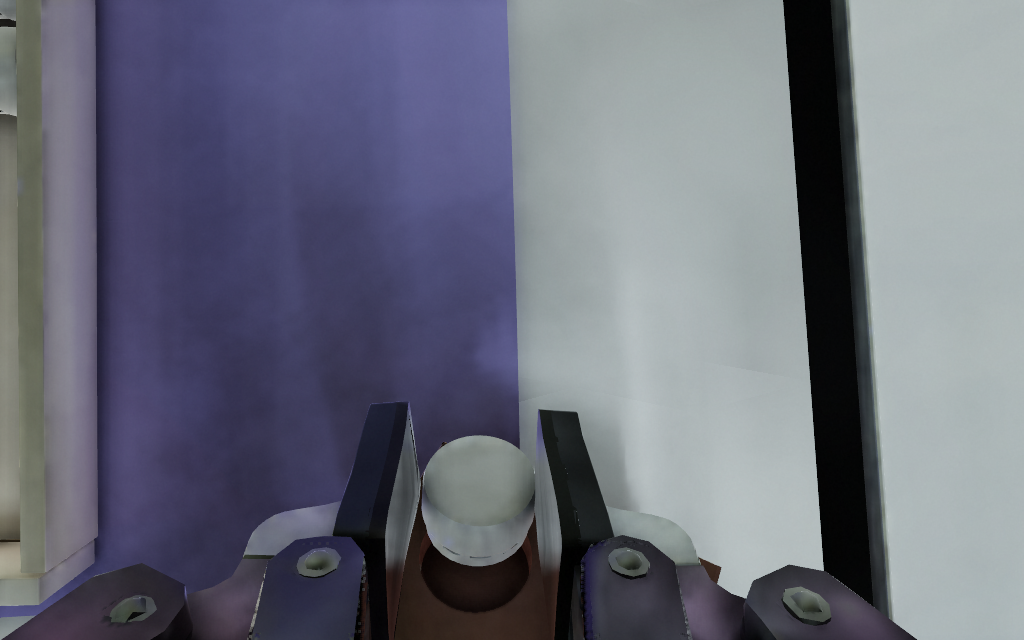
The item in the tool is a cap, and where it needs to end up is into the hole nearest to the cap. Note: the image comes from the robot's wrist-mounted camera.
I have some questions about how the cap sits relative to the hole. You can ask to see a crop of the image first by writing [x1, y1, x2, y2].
[370, 400, 610, 640]
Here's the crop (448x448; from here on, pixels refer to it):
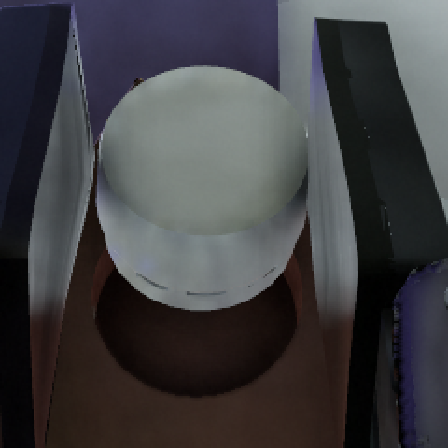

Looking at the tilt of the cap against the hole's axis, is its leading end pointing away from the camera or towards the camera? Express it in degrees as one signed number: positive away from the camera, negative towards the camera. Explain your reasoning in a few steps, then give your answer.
If it were straight, the cap would be seen about 26° from end-on
It's seen about 34° from end-on
Its back end leans 34 - 26 = 8° away from the camera, so its leading end points towards the camera
Answer: -8

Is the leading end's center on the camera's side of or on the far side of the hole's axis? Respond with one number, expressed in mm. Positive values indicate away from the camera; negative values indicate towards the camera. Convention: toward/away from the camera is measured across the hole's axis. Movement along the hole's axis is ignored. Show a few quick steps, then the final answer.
Leading end at (201, 223), hole at (197, 289)
Gap along the axis ≈ 8.2 mm
Pushed straight in, it lands at (199, 257)
Its miss has a component of 32.3 px away from the camera
Scale that way ≈ 8.68 px/mm
Offset = 32.3 / 8.68 = 3.7 mm
Answer: 3.7

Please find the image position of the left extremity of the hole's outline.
(92, 285)

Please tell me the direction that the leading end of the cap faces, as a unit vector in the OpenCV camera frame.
[-0.07, 0.77, 0.64]

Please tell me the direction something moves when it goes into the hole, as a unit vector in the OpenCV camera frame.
[-0.06, 0.67, 0.74]

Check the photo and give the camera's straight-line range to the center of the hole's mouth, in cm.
15.0 cm
